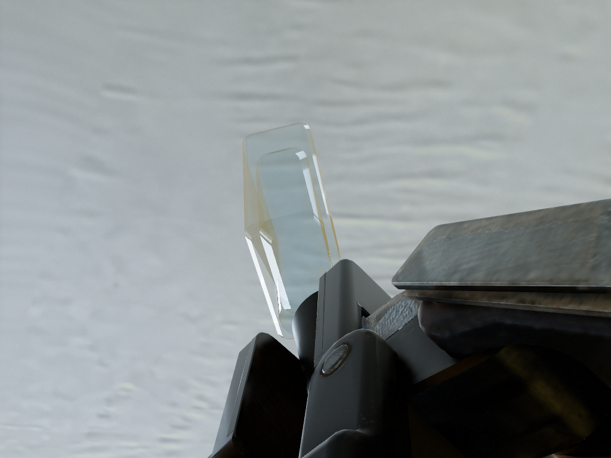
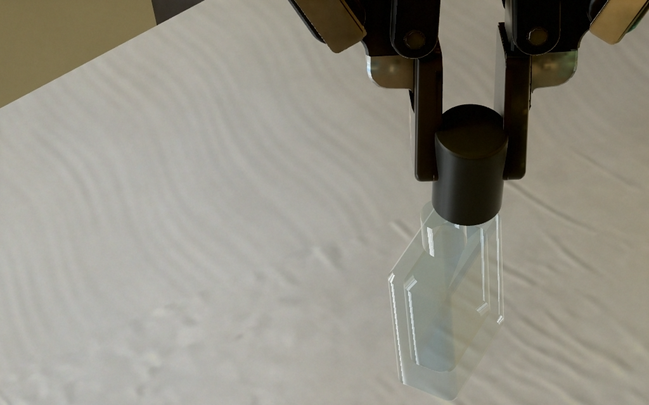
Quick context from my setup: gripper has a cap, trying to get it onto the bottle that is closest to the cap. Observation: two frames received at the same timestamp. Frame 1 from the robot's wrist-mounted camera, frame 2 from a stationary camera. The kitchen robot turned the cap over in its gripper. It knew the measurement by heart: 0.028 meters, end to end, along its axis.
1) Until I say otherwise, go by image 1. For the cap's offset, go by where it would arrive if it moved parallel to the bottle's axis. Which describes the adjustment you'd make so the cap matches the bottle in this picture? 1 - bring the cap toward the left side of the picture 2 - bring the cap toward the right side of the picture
1
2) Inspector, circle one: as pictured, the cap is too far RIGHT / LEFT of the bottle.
Right
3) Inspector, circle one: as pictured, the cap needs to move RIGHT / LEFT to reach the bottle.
Left
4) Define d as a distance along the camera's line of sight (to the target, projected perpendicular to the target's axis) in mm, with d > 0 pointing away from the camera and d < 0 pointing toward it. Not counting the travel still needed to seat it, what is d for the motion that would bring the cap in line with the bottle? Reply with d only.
2.9
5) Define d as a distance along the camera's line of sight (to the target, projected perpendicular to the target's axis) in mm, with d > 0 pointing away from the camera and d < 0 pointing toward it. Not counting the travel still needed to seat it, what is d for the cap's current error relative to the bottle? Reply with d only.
-2.9
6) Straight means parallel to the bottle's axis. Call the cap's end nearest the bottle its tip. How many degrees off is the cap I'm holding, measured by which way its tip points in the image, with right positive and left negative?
-5.1°
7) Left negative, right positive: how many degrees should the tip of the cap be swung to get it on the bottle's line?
5.1°
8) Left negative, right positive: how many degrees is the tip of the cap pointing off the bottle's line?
-5.1°
